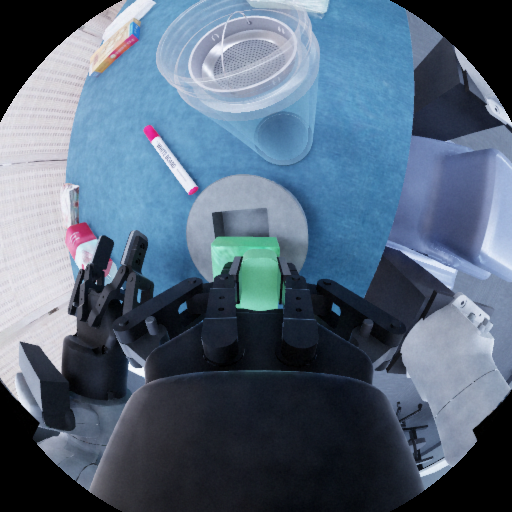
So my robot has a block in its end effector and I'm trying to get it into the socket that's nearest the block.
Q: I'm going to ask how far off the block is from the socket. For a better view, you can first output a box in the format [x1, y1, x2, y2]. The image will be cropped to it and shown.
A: [160, 190, 340, 370]
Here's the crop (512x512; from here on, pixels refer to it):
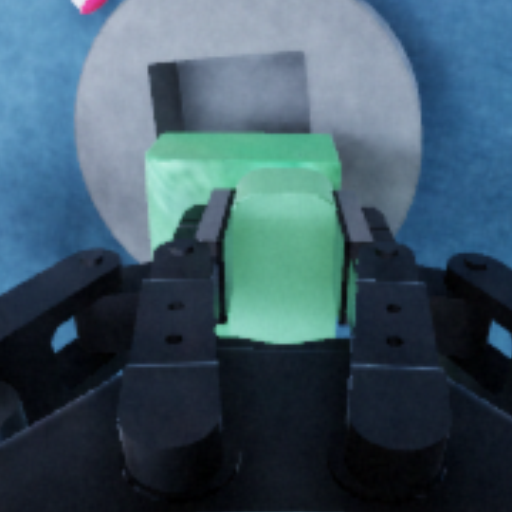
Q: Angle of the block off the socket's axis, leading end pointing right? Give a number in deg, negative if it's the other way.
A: -13
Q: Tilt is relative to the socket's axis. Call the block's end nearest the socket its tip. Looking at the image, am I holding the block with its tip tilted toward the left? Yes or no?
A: Yes
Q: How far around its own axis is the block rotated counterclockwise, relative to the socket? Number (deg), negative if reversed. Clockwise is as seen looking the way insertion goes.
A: -6
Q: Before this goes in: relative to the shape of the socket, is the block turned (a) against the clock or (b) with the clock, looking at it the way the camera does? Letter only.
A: b
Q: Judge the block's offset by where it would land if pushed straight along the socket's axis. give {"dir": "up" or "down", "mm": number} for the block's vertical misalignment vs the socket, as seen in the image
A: {"dir": "down", "mm": 24}
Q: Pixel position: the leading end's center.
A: [246, 218]
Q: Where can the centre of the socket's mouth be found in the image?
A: [231, 144]
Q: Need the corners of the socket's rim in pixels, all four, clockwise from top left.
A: [146, 64], [304, 49], [318, 227], [169, 226]
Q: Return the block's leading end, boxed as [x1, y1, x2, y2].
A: [161, 132, 331, 297]
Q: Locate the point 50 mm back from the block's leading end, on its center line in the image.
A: [235, 283]
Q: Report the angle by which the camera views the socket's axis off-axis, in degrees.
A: 23°
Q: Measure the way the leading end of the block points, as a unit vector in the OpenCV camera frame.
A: [0.02, -0.31, 0.95]
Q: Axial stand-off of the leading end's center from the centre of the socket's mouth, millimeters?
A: Hard to tell from this far: roughly 0 to 22 mm. A closer look would help.
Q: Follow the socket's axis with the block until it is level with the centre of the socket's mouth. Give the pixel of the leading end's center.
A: [255, 207]
